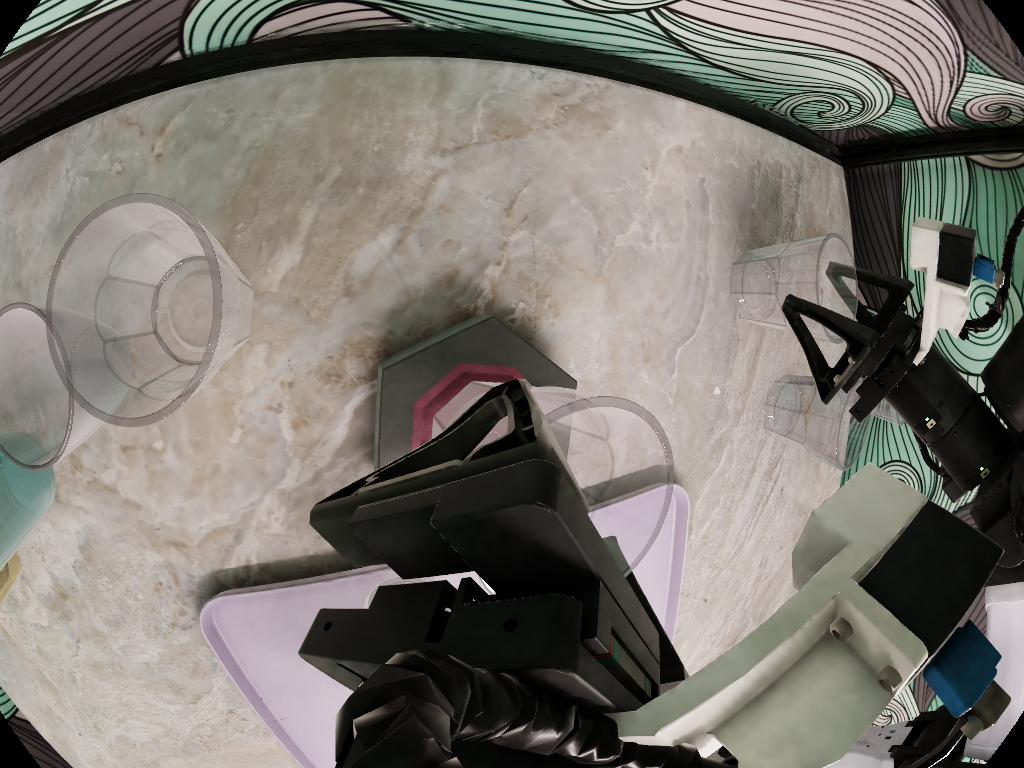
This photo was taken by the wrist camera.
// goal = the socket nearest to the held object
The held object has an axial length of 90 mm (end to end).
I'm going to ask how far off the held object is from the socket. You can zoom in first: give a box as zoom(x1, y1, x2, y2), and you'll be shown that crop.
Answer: zoom(360, 330, 580, 550)
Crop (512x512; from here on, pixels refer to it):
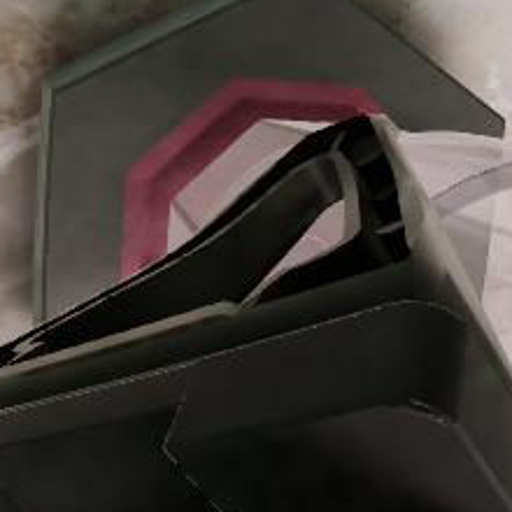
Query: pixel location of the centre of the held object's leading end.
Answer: [298, 256]
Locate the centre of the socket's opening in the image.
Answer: [283, 242]
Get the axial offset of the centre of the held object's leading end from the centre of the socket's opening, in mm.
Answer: 4.6 mm
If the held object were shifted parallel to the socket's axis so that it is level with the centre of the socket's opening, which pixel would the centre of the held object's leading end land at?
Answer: [292, 250]
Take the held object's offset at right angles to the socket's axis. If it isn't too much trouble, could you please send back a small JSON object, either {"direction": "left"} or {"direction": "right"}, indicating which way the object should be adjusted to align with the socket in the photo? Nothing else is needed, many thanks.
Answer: {"direction": "left"}
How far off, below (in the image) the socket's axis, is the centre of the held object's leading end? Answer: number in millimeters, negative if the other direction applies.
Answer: 2.1
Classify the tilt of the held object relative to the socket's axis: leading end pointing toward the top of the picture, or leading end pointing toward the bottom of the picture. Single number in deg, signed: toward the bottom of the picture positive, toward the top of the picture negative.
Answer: -2
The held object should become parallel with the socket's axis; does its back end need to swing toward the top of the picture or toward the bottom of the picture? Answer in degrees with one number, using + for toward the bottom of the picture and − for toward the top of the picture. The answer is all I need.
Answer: -2
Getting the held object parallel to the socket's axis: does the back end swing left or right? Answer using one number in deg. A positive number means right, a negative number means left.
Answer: -4
